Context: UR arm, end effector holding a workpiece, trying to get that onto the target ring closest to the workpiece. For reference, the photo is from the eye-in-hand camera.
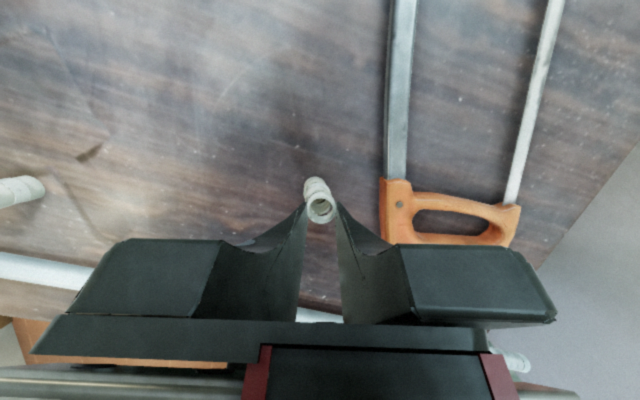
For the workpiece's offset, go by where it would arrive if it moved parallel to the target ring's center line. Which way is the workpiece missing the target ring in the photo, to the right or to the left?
It's missing it to the right.
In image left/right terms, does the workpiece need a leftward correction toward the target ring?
Yes
